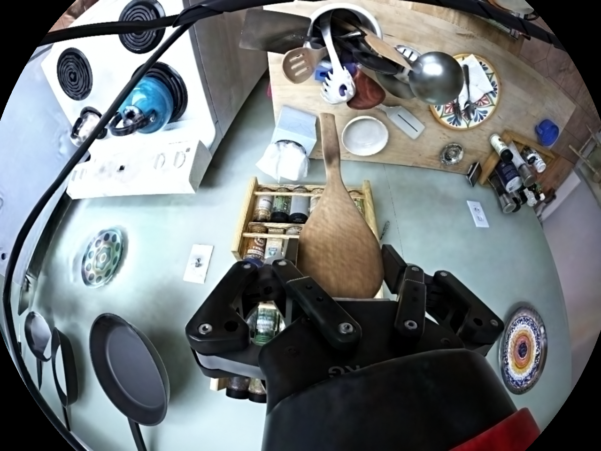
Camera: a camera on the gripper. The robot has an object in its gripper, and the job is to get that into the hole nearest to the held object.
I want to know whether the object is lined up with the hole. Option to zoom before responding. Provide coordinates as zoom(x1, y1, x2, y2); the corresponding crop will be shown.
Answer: zoom(270, 50, 380, 160)
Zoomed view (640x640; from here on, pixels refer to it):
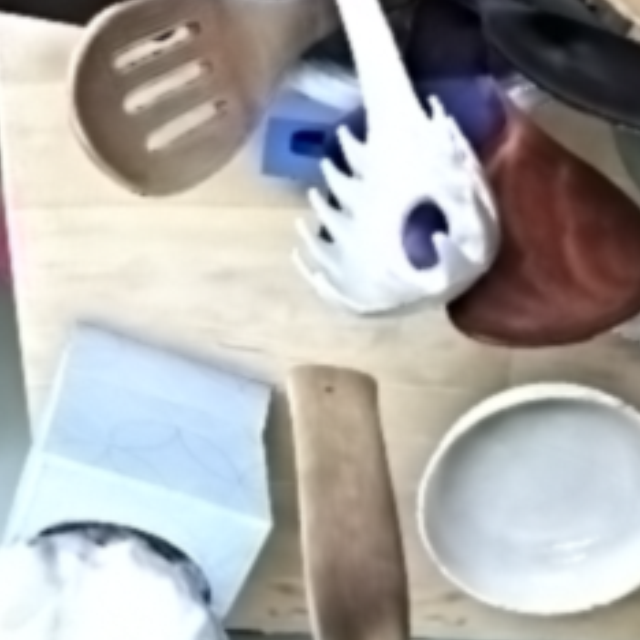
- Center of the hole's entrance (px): (326, 145)
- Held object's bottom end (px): (330, 377)
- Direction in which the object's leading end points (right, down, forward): [0.06, -0.75, 0.65]
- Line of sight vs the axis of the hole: 18 degrees

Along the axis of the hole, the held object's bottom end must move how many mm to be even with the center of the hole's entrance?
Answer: Can't tell exactly from this far: roughly 179 to 240 mm. A closer look would settle it.
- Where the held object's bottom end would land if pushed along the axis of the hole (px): (318, 150)

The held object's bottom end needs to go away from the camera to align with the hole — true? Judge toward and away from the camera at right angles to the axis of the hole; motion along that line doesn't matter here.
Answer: No

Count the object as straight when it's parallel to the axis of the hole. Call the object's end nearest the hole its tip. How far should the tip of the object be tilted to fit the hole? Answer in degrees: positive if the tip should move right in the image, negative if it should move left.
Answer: +2°

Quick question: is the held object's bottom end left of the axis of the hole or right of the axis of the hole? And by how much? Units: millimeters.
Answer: Left, 4 mm

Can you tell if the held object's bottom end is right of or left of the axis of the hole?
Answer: Left

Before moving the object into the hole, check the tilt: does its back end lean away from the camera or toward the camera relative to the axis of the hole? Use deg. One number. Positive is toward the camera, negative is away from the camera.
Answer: +8

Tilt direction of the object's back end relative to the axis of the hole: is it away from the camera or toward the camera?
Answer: Toward
